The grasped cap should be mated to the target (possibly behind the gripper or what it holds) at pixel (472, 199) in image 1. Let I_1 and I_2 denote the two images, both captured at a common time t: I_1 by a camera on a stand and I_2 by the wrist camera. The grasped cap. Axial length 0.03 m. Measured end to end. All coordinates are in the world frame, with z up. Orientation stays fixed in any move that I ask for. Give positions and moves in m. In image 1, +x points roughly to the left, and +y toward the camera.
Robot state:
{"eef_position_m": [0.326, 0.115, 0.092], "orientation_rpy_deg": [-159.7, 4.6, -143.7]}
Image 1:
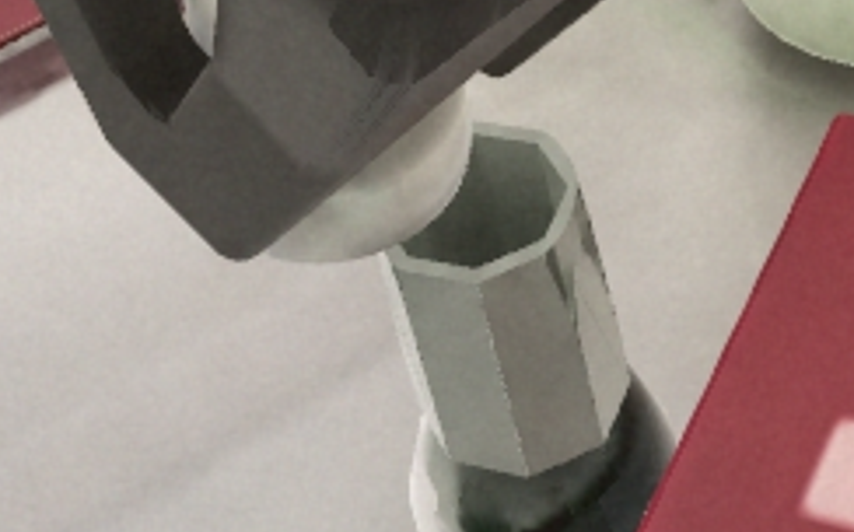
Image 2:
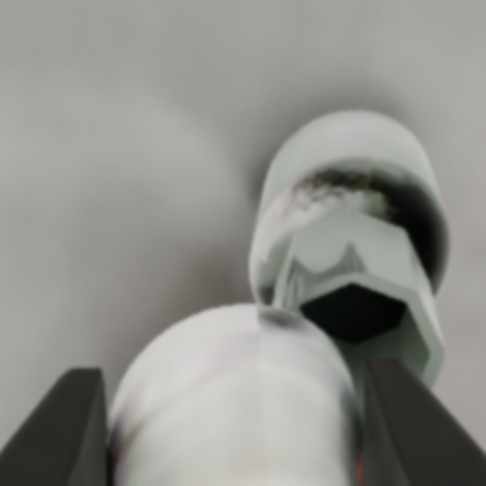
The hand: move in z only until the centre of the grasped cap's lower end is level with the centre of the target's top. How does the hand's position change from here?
[0.000, 0.000, -0.014]

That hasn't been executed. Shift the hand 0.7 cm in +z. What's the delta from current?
[0.000, 0.000, 0.007]
